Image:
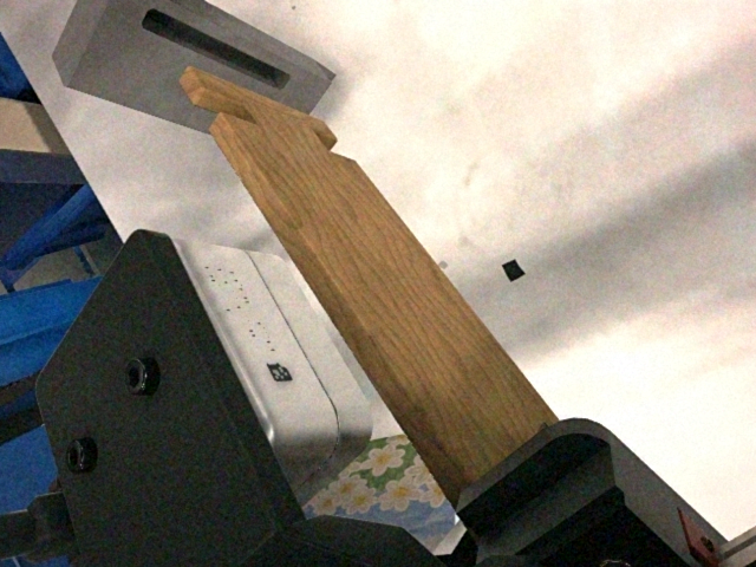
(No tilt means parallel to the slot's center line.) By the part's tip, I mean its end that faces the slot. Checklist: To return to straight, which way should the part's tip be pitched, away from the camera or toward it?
The tip should be pitched 3.1° away from the camera.
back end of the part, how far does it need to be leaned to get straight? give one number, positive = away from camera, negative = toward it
-3.1°
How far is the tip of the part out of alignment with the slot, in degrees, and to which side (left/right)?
1.9 degrees, left
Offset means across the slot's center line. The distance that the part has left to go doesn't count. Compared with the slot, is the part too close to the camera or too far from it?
Too close
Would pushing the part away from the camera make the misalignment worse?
No
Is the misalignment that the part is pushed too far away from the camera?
No
